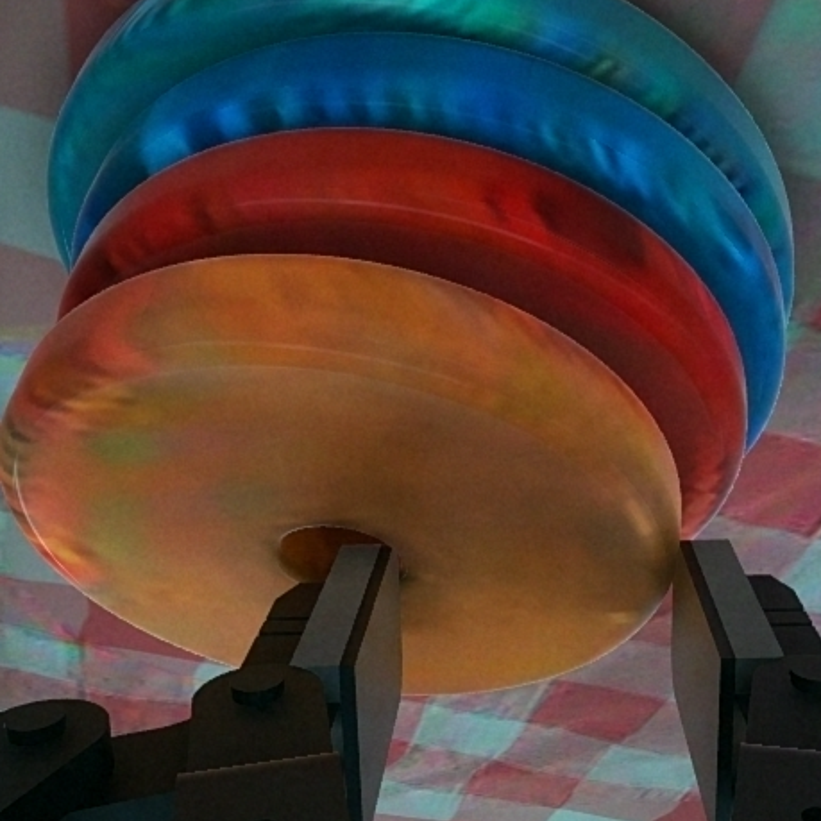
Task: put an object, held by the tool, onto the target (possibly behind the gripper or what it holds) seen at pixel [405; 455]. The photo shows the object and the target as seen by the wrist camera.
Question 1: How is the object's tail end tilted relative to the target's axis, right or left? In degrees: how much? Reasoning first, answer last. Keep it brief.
Leading end at [360, 468]
10 mm back along its center line: [346, 530]
If it were straight, that would be at [346, 530]
The difference has a component of 0.0 px right
At about 7.67 px/mm, that's 0.0 / 7.67 = 0.0 mm
Its tail end leans asin(0.0 / 10) = 0° that way
Answer: 0 degrees
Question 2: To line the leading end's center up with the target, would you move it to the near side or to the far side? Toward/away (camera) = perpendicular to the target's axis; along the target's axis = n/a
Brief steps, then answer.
Leading end at [360, 468], target at [405, 455]
Gap along the axis ≈ 6.6 mm
Pushed straight on, it lands at [369, 430]
Its miss has a component of 18.0 px to the near side
Scale that way ≈ 4.01 px/mm
Offset = 18.0 / 4.01 = 4.5 mm
Answer: far side
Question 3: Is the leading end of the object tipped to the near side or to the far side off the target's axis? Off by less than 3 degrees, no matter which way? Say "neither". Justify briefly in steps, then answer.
Leading end at [360, 468]
10 mm back along its center line: [346, 530]
If it were straight, that would be at [346, 530]
The difference has a component of 0.1 px to the near side
At about 3.87 px/mm, that's 0.1 / 3.87 = 0.0 mm
Its tail end leans asin(0.0 / 10) = 0° that way
Answer: neither
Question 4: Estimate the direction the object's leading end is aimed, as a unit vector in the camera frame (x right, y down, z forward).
[0.07, -0.78, 0.62]
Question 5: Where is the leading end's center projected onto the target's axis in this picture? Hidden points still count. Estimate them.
[398, 493]
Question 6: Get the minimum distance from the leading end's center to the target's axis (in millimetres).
7.3 mm
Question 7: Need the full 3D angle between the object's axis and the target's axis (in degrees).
0 degrees
